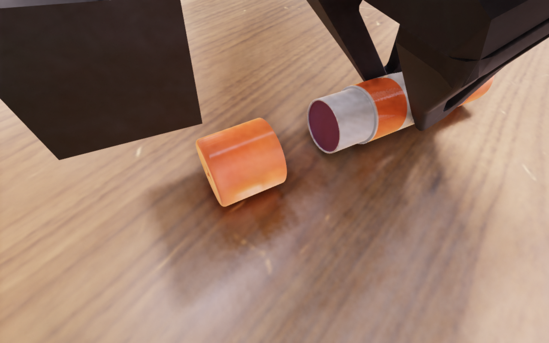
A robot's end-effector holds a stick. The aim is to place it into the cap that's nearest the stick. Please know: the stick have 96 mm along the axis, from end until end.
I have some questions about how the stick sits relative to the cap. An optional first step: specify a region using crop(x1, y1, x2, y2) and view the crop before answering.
crop(200, 0, 460, 260)
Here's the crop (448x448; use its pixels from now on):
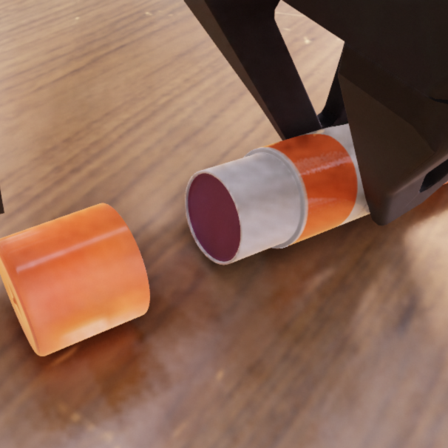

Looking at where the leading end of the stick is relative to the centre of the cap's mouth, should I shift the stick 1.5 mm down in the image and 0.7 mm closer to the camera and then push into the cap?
Yes. It's already straight, so go ahead.

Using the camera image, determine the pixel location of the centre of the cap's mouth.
[120, 260]

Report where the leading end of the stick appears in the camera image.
[210, 219]

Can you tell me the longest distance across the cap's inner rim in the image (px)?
110 px

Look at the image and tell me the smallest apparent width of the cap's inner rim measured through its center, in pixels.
36 px

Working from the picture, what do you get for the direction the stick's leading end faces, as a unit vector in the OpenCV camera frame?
[-0.89, 0.34, -0.31]

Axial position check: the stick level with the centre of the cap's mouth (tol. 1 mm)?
no

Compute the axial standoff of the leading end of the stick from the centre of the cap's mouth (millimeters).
26.7 mm

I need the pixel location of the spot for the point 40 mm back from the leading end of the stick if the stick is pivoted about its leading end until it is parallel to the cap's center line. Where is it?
[327, 175]

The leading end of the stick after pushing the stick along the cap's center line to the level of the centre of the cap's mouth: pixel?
[116, 254]

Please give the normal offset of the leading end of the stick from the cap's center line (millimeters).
1.7 mm
